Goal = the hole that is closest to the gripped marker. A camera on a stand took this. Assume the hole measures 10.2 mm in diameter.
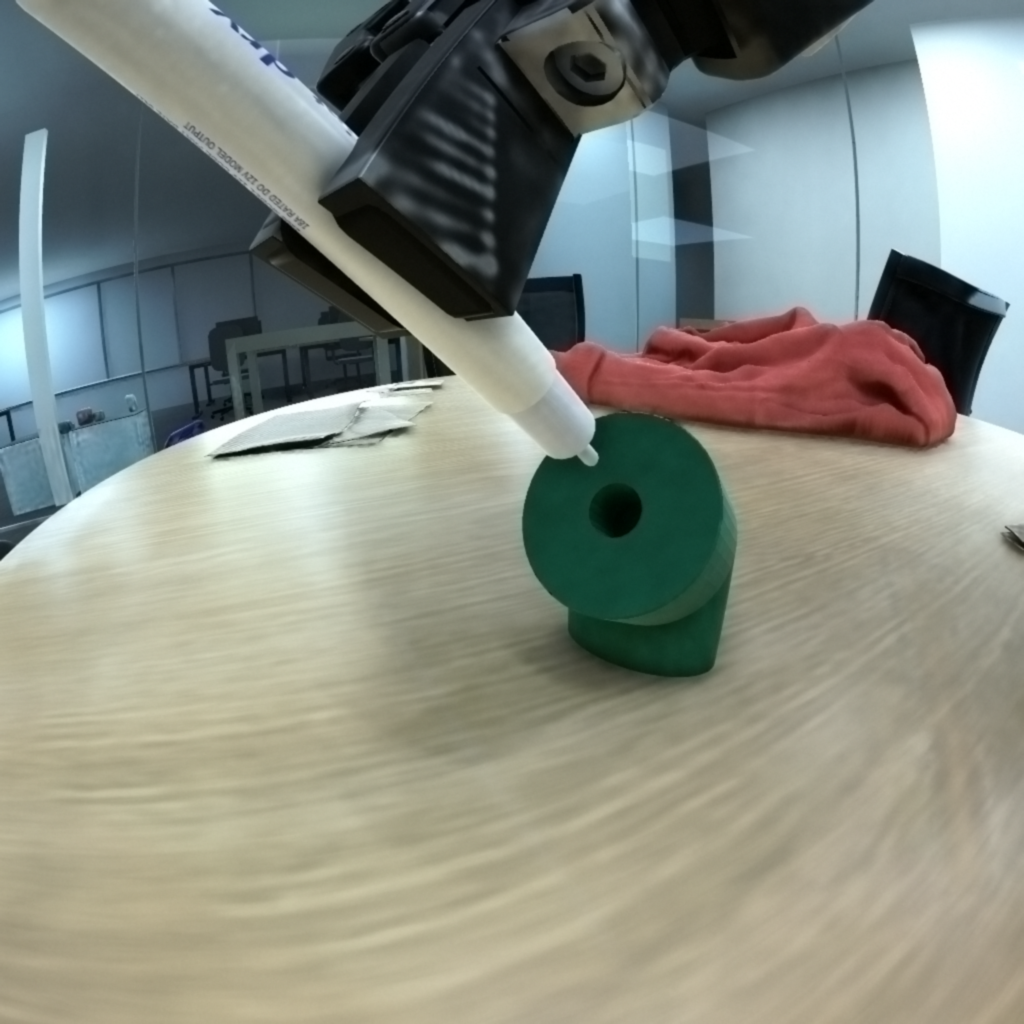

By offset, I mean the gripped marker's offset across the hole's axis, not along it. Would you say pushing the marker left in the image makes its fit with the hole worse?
Yes

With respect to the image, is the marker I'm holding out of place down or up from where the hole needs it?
up

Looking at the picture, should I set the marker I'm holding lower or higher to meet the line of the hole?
lower

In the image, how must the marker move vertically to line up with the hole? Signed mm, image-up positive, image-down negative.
-7.0 mm

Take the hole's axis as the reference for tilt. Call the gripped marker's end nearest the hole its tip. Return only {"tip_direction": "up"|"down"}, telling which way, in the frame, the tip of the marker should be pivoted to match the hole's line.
{"tip_direction": "up"}

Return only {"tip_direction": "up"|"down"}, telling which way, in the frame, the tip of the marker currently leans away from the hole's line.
{"tip_direction": "down"}

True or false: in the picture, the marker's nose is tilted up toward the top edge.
False
